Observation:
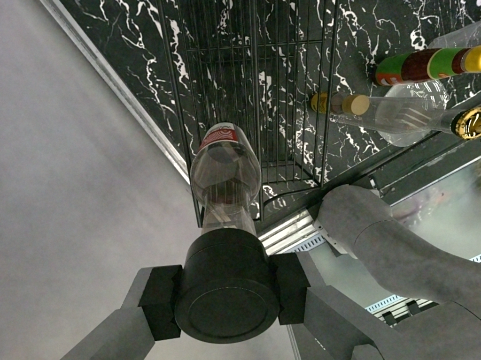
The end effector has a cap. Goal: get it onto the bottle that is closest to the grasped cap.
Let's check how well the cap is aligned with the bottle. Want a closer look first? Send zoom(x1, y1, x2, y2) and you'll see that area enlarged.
zoom(120, 160, 310, 350)
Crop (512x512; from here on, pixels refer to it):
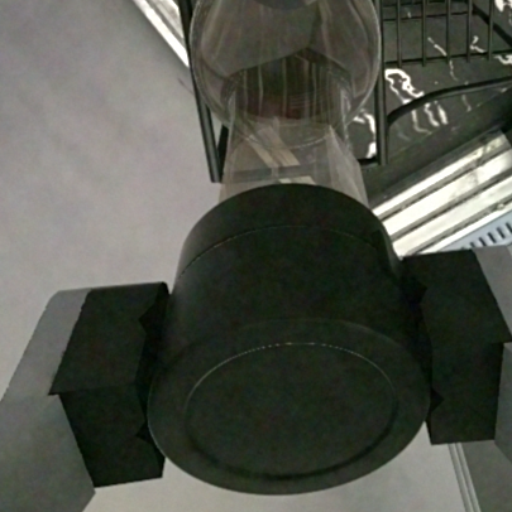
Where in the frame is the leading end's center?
[288, 267]
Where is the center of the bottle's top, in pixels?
[291, 241]
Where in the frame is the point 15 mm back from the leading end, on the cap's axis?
[290, 355]
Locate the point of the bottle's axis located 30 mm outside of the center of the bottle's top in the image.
[294, 406]
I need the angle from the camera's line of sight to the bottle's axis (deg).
41
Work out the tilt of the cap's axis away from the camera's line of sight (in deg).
46
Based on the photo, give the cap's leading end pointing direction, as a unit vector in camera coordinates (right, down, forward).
[-0.08, -0.42, 0.90]
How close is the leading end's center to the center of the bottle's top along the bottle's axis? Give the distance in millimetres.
11 mm
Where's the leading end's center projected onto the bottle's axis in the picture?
[292, 289]
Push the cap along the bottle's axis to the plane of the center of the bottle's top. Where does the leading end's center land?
[287, 221]
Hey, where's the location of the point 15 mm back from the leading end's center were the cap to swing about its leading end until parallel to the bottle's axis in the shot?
[289, 351]
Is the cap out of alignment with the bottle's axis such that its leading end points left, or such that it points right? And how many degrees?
0°
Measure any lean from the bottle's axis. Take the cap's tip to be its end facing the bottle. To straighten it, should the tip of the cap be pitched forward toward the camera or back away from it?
The tip should be pitched back away from the camera.
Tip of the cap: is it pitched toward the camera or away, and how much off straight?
Toward, 2°
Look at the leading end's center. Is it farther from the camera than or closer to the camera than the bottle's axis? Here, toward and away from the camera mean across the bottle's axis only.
closer
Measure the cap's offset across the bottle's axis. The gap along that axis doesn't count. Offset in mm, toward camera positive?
5 mm
